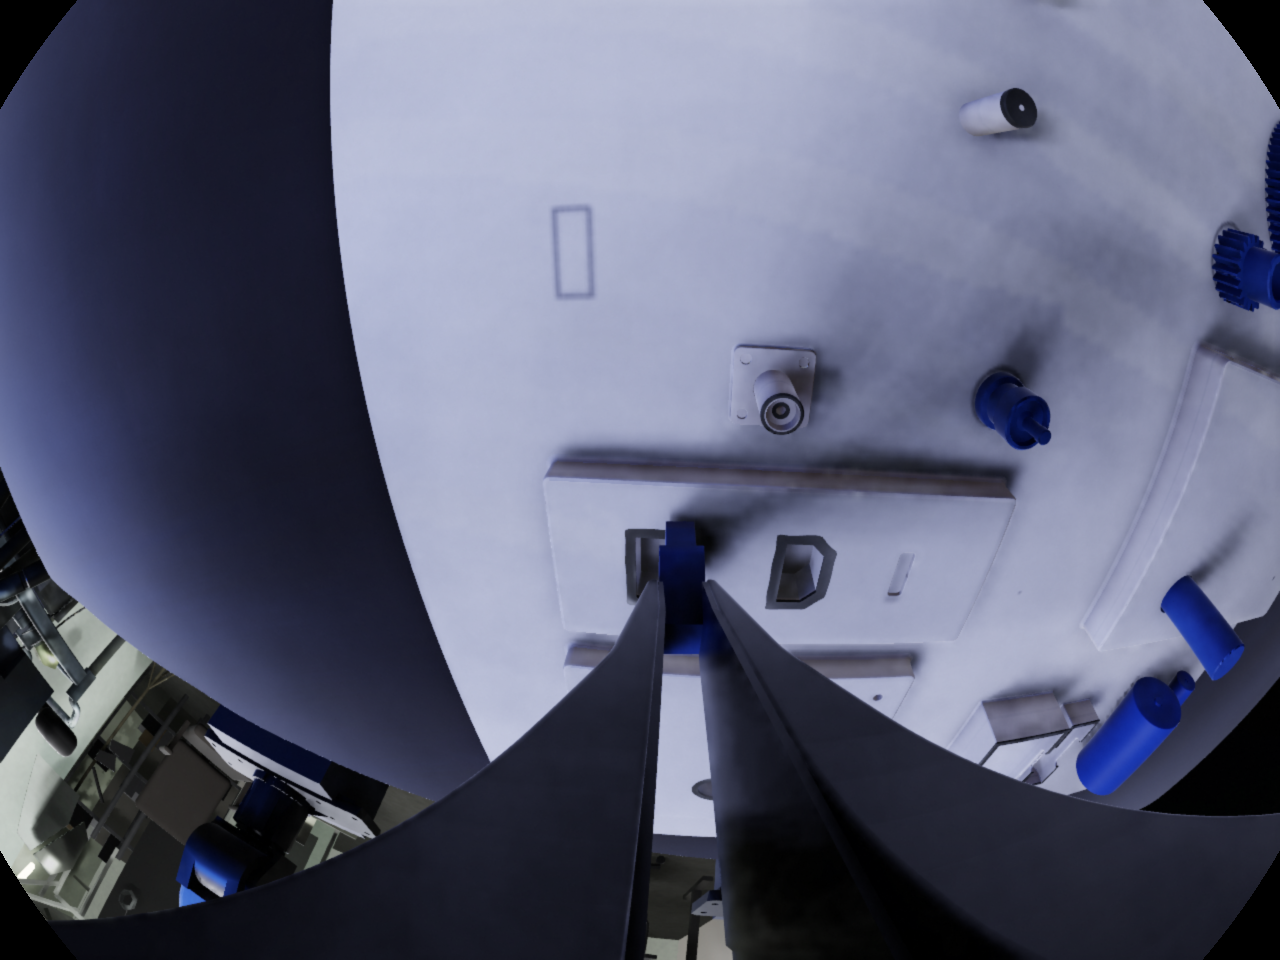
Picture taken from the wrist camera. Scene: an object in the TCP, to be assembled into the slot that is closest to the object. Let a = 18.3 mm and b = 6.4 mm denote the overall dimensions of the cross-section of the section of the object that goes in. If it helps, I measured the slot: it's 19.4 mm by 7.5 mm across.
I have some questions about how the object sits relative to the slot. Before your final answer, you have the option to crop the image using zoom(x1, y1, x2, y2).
zoom(570, 450, 810, 690)
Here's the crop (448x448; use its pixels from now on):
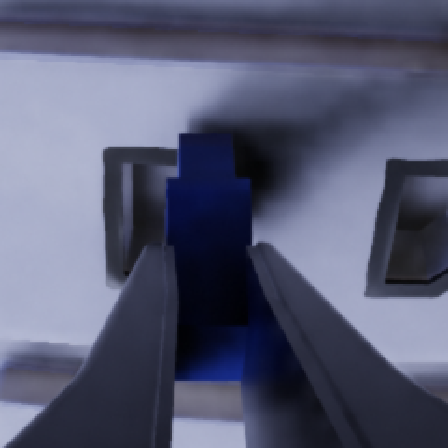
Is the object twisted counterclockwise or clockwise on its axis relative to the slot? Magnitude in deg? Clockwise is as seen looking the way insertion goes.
0.1 degrees clockwise
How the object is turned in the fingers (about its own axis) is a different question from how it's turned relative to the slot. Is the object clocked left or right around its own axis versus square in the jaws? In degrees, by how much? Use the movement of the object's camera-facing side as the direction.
0.5 degrees left
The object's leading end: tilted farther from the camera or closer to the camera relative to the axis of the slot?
Closer
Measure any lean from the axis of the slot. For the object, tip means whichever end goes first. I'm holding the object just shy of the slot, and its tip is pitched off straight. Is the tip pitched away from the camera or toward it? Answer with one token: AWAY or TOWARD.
TOWARD
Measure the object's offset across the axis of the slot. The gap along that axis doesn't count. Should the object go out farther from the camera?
Yes
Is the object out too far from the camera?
No
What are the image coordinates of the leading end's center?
(202, 190)
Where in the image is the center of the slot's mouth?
(150, 224)
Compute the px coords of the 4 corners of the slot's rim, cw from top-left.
(120, 162), (180, 166), (177, 279), (122, 276)
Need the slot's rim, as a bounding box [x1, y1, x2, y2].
[120, 162, 180, 279]
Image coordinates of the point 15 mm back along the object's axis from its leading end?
(205, 278)
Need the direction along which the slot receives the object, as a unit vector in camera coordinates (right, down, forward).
[0.12, -0.49, 0.86]
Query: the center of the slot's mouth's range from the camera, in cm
12.6 cm
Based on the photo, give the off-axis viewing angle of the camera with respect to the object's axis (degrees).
42.3
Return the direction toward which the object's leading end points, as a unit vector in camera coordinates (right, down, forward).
[0.03, -0.56, 0.83]
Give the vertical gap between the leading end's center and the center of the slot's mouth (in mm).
1.1
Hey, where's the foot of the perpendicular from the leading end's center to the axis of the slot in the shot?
(149, 229)
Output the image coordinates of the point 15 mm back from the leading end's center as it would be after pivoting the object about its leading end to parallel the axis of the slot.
(195, 270)
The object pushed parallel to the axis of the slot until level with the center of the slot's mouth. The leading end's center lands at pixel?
(203, 184)
